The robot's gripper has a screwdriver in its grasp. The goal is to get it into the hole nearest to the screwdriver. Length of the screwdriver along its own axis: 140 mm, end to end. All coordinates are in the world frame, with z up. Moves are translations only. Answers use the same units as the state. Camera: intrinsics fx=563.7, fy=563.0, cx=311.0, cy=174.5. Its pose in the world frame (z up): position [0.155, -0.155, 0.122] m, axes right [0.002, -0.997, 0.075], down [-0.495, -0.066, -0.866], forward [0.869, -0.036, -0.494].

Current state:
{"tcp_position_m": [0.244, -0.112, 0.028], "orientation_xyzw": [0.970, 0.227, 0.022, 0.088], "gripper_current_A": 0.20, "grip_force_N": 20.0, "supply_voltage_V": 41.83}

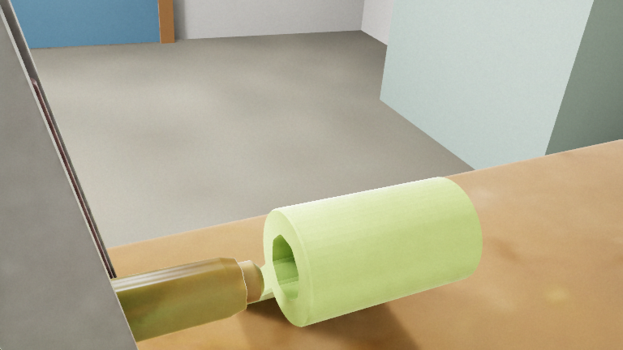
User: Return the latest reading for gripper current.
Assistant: 0.20 A
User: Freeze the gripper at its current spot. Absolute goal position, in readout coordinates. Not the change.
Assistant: [0.244, -0.112, 0.028]
